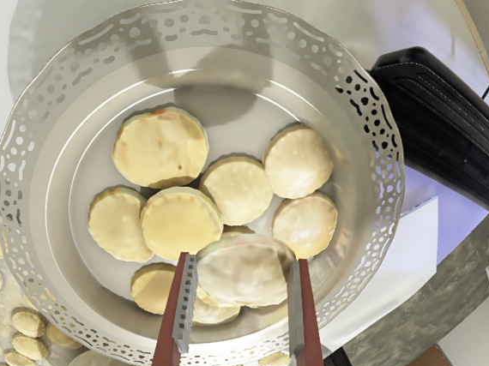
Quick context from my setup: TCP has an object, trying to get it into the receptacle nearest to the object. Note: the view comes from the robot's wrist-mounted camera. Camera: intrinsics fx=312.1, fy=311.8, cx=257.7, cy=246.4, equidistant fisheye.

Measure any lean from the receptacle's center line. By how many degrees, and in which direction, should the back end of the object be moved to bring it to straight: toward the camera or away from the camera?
10°, toward the camera

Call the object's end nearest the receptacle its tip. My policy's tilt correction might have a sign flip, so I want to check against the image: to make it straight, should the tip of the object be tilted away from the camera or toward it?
The tip should be tilted away from the camera.

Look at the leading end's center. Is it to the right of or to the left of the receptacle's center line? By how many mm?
Right, 19 mm

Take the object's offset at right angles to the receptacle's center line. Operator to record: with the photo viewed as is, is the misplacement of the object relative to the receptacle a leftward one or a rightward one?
Rightward

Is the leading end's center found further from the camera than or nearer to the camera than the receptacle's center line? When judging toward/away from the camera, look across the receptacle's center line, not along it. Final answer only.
Nearer

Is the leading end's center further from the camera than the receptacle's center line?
No

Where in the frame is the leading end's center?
[248, 273]

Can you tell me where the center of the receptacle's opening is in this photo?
[205, 240]

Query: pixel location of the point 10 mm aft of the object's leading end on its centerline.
[248, 290]

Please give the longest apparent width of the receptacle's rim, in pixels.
311 px

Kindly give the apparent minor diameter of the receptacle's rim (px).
269 px

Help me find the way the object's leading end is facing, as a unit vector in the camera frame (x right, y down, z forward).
[0.00, -0.75, 0.66]

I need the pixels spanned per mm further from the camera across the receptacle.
1.3

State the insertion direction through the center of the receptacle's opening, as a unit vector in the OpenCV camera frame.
[-0.23, -0.58, 0.78]

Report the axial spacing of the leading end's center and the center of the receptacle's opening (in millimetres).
53 mm

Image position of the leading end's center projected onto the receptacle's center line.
[216, 298]

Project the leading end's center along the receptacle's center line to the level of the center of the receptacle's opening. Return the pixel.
[231, 219]
